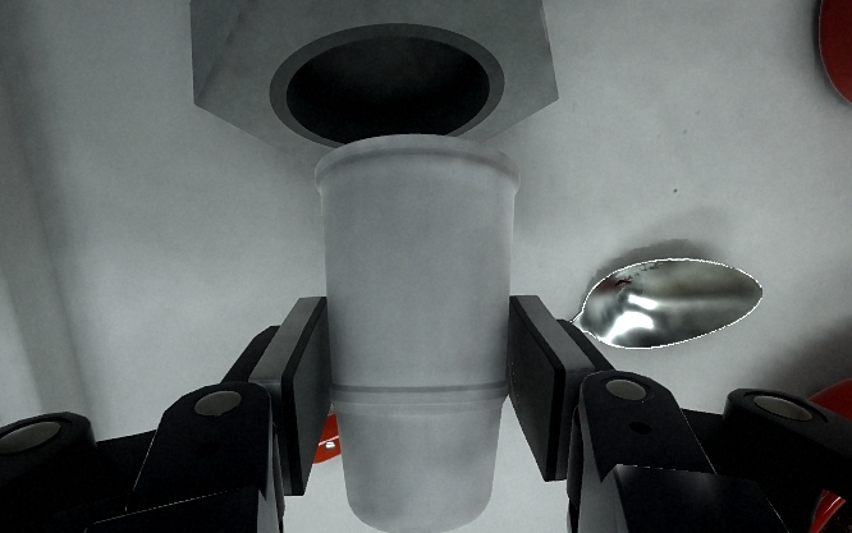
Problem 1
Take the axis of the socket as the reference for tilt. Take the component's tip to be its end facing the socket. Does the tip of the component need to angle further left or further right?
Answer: Further left
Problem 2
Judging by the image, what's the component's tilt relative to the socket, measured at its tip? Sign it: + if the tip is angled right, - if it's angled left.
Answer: 6°
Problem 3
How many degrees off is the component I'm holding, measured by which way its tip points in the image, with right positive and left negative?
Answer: 6°
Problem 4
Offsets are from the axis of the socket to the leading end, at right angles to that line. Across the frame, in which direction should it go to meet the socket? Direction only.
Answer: left
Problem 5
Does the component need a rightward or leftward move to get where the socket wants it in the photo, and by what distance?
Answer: Leftward, 4.3 mm
